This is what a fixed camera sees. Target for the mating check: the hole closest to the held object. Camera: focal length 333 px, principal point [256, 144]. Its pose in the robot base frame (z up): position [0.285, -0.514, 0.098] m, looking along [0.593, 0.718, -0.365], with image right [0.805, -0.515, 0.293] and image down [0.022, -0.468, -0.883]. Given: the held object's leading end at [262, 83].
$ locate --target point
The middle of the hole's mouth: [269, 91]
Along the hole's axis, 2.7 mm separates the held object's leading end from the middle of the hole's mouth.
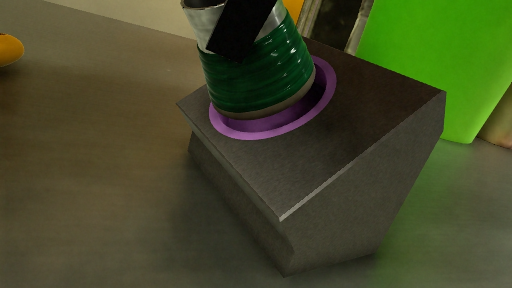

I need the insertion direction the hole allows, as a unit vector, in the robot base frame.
[0.67, 0.00, -0.75]
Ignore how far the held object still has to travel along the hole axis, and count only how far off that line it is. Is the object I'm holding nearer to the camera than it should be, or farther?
It's farther than it should be.
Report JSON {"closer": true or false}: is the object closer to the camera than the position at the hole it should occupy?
{"closer": false}
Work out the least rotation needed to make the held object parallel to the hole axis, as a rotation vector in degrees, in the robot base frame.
[0, -1, 0]
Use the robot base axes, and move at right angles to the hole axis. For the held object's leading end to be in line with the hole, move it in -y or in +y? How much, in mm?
-y, 6.1 mm
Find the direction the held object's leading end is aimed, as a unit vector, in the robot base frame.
[0.65, 0.01, -0.76]
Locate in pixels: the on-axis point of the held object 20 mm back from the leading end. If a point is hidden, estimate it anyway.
[250, 51]
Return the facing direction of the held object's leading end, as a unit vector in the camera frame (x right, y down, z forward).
[0.30, 0.68, 0.67]
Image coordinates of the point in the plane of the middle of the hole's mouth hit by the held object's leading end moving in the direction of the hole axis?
[263, 87]
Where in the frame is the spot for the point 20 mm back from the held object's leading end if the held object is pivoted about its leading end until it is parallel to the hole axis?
[249, 51]
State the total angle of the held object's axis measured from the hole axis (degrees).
1°
